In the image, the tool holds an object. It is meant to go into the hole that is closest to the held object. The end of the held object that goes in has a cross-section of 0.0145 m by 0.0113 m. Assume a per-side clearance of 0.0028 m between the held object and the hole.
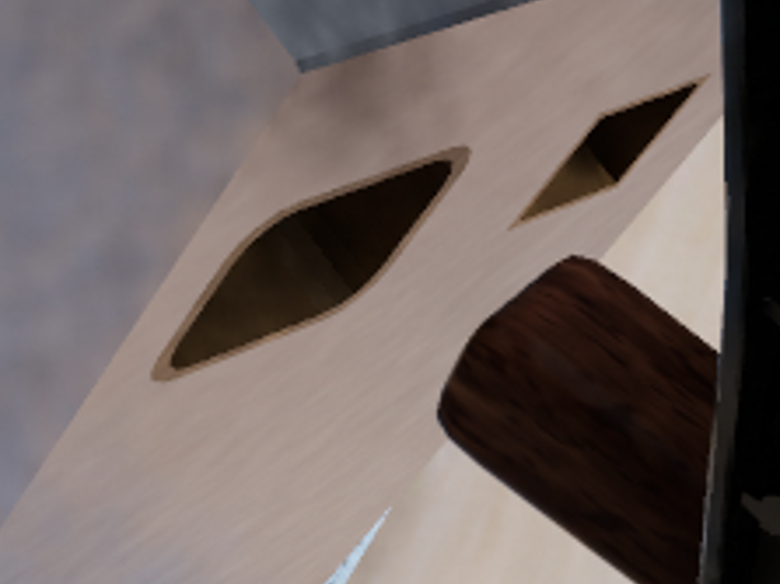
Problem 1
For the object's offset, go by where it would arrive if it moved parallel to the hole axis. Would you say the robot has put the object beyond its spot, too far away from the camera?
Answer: Yes
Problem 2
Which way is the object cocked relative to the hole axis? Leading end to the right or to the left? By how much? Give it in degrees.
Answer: 15 degrees left
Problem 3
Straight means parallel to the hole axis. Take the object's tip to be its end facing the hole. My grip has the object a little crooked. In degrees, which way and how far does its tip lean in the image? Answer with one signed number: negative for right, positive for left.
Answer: 15°
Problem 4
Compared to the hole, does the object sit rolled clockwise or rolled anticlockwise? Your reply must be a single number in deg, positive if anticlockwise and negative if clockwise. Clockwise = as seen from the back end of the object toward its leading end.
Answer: 1
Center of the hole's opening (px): (312, 264)
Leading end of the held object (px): (497, 329)
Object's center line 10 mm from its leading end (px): (613, 419)
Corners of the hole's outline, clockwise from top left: (260, 223), (471, 148), (356, 300), (151, 382)
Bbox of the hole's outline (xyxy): [151, 148, 471, 382]
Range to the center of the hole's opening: 18.8 cm
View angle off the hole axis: 73 degrees
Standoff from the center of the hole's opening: 10.1 mm
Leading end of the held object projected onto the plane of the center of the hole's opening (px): (408, 214)
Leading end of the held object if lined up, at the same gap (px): (401, 383)
